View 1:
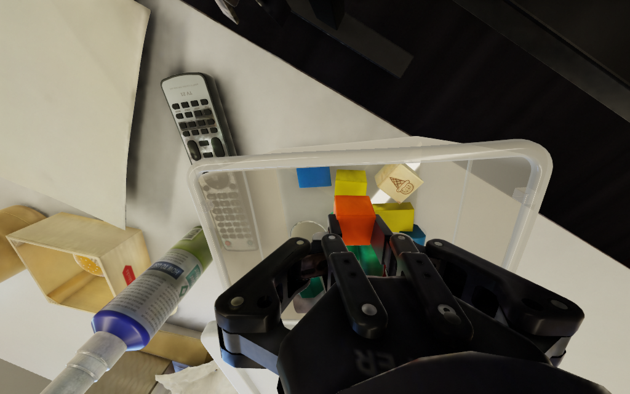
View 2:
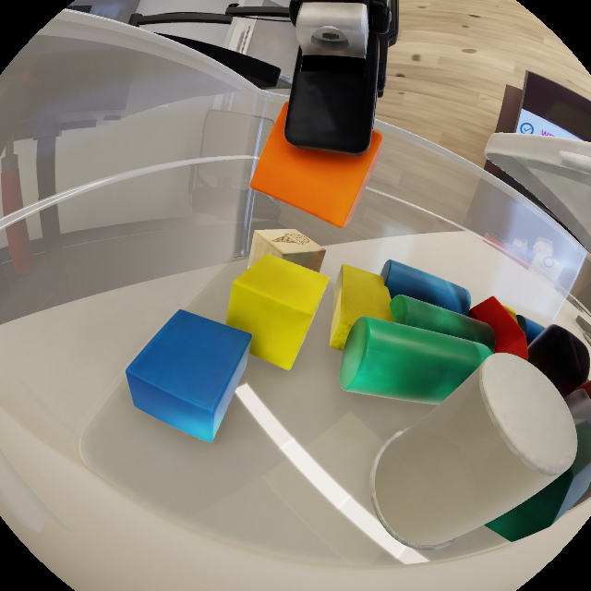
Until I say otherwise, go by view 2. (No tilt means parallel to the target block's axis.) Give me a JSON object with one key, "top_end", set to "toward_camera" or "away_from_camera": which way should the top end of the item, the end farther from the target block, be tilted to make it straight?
{"top_end": "toward_camera"}
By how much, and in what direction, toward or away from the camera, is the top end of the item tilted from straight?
7° away from the camera
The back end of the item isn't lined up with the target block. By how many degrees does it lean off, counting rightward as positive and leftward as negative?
+9°
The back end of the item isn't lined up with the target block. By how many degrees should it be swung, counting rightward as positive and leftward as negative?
-9°
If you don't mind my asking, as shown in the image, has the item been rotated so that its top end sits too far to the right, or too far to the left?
Its top end sits 9° too far to the right.
